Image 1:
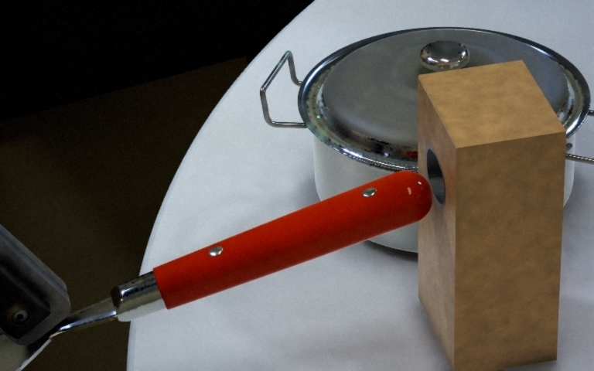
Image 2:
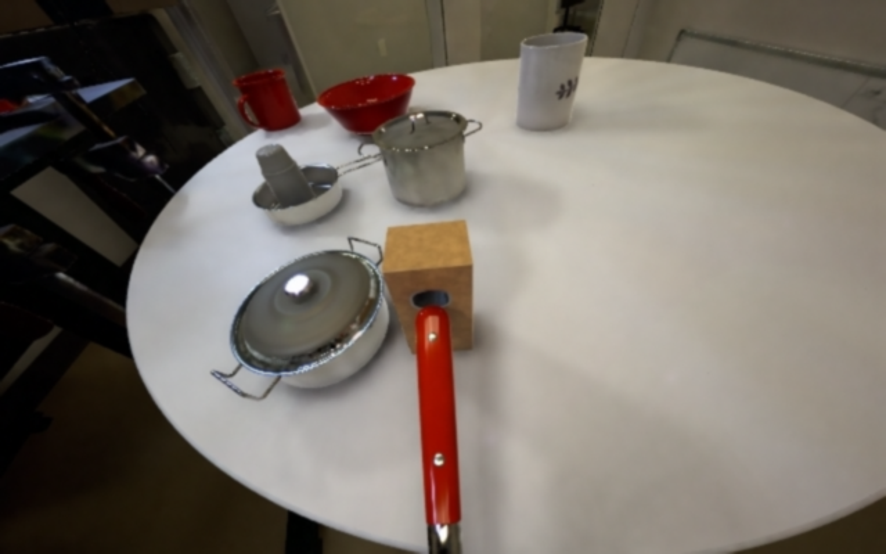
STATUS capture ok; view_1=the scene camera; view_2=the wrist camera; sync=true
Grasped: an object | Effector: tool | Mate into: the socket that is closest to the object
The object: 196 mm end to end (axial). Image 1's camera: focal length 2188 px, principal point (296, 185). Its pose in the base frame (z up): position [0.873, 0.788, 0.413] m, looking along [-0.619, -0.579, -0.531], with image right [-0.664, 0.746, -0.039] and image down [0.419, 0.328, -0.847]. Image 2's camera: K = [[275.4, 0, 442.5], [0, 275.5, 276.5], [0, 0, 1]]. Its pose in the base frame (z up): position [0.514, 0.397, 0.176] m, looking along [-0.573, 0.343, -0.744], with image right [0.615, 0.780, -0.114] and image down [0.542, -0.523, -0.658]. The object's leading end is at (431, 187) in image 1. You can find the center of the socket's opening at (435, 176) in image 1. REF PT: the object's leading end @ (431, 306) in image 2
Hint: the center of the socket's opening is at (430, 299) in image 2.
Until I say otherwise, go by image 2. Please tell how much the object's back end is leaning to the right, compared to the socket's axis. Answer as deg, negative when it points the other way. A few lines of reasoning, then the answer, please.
Leading end at (431, 306)
50 mm back along its center line: (437, 410)
If it were straight, that would be at (434, 405)
The difference has a component of 3.8 px to the right
At about 2.33 px/mm, that's 3.8 / 2.33 = 1.6 mm
Its back end leans asin(1.6 / 50) = 2° that way, so its leading end points to the left
So: 2

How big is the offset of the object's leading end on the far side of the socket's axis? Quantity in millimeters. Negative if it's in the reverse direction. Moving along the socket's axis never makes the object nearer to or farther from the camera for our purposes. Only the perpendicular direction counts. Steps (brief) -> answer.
Image 2: leading end at (431, 306), socket at (430, 299)
Image 1: leading end at (431, 187), socket at (435, 176)
Let g be the gap along the axis, d the offset away from image 2's camera, and s the offset to the right in image 2
s ≈ 0.5 mm
In image 2 it looks 3.3 mm out along the axis: 0.8 g + 0.6 d = 3.3
In image 1 it looks 3.1 mm across the axis (down is positive): 0.76 d + 0.65 s = 3.1
Solving: g = 1.4 mm, d = 3.7 mm
So: 3.7

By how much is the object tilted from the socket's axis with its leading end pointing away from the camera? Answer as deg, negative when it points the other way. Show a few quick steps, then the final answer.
If it were straight, the object would be seen about 54° from end-on
It's seen about 68° from end-on
Its back end leans 68 - 54 = 14° further from the camera, so its leading end points nearer to the camera
So: -14

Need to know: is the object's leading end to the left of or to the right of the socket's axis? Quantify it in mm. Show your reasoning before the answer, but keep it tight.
Leading end at (431, 306), socket at (430, 299)
Gap along the axis ≈ 1.4 mm
Pushed straight in, it lands at (431, 304)
Its miss has a component of 0.9 px to the right
Scale that way ≈ 1.89 px/mm
Offset = 0.9 / 1.89 = 0.5 mm
So: right, 0.5 mm
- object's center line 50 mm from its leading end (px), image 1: (277, 246)
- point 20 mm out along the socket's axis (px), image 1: (371, 186)
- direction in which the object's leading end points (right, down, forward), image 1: [0.93, -0.35, 0.03]
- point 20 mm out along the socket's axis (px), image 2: (431, 333)
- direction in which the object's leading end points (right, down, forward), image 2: [-0.07, -0.88, 0.46]
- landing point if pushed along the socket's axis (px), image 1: (435, 186)

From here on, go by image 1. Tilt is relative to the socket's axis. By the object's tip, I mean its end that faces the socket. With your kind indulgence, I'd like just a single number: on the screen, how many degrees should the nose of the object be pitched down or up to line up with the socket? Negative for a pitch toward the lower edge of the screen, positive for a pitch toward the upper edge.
-12°

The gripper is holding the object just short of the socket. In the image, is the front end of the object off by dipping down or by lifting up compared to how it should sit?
up
